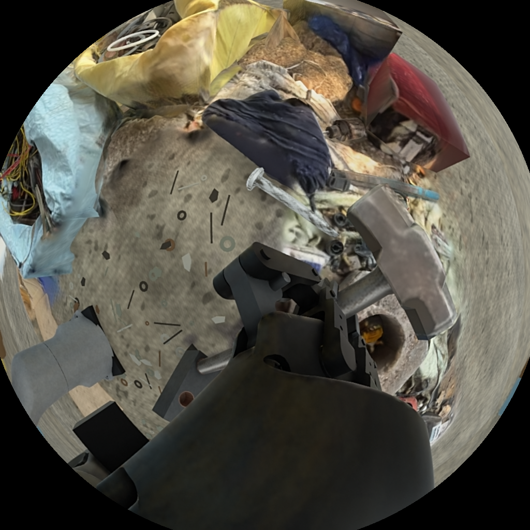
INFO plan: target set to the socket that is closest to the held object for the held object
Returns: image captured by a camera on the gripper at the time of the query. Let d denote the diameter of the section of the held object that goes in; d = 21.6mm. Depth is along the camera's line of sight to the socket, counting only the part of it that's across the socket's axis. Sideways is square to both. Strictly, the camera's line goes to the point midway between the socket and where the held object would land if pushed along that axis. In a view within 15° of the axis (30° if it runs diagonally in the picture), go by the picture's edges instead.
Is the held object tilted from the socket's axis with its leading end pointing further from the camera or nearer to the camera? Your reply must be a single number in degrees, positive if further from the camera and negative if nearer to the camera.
5
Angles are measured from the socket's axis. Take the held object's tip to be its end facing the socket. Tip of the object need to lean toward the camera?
Yes
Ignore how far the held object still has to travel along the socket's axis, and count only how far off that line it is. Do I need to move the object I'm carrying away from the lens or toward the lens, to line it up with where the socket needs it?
I need to move it away from the lens.
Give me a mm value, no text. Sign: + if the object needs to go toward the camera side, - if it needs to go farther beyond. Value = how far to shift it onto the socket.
-4
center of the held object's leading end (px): [203, 367]
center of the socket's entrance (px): [203, 366]
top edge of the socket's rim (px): [203, 358]
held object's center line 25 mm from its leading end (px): [211, 364]
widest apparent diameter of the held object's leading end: 14 px
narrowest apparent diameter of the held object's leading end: 12 px
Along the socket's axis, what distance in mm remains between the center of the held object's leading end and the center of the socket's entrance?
Hard to tell from this far: probably 0 to 24 mm. A closer look would help.
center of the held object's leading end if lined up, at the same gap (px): [205, 366]
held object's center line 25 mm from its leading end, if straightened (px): [213, 367]
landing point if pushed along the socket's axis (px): [201, 366]
